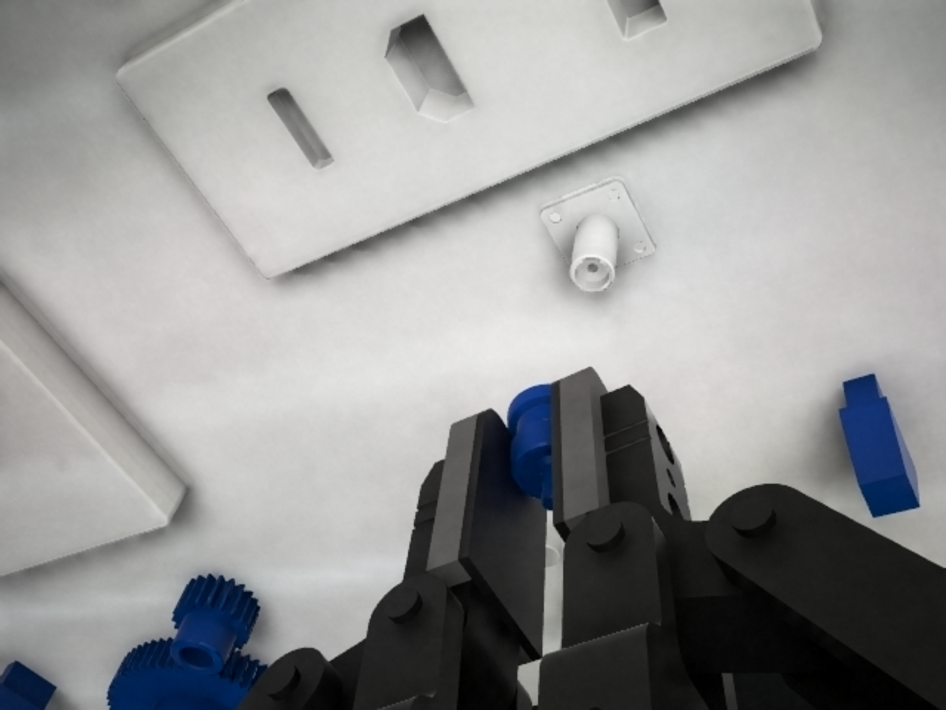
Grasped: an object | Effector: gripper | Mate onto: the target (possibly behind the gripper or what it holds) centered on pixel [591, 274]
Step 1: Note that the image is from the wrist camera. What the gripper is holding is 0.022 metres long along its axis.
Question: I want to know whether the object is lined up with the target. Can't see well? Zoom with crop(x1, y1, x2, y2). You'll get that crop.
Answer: crop(370, 120, 750, 500)
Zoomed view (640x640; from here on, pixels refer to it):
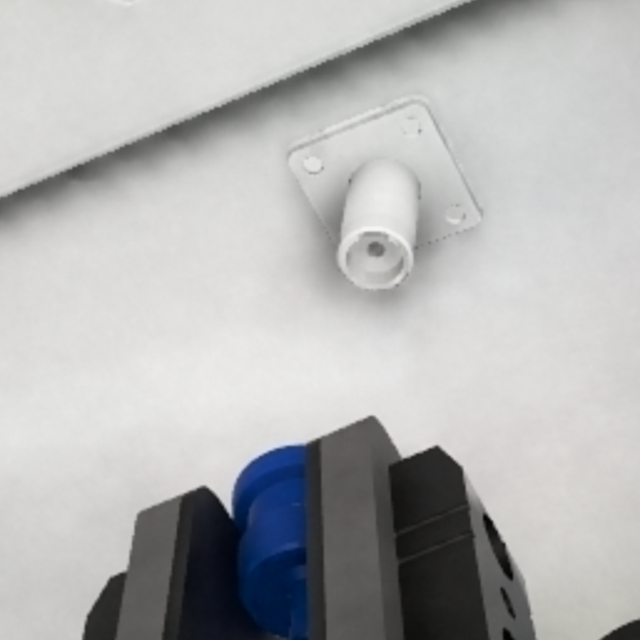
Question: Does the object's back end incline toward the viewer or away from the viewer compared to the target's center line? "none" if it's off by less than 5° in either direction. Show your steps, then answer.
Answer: Leading end at (301, 495)
10 mm back along its center line: (304, 561)
If it were straight, that would be at (290, 561)
The difference has a component of 1.7 px toward the viewer
At about 7.44 px/mm, that's 1.7 / 7.44 = 0.2 mm
Its back end leans asin(0.2 / 10) = 1° that way, so its leading end points away from the viewer
Final answer: none
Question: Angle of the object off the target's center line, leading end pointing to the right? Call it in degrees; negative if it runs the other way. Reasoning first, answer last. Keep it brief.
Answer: Leading end at (301, 495)
10 mm back along its center line: (304, 561)
If it were straight, that would be at (290, 561)
The difference has a component of 14.5 px to the right
At about 10.26 px/mm, that's 14.5 / 10.26 = 1.4 mm
Its back end leans asin(1.4 / 10) = 8° that way, so its leading end points to the left
Final answer: -8
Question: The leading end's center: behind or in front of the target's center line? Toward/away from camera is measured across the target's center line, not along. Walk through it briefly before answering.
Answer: Leading end at (301, 495), target at (374, 260)
Gap along the axis ≈ 26.0 mm
Pushed straight on, it lands at (326, 346)
Its miss has a component of 92.1 px away from the viewer
Scale that way ≈ 7.36 px/mm
Offset = 92.1 / 7.36 = 12.5 mm
Final answer: Behind
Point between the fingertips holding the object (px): (301, 575)
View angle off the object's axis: 41°
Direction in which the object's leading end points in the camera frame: [0.02, -0.60, 0.80]
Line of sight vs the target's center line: 33°
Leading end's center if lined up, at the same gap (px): (354, 406)
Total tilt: 8°
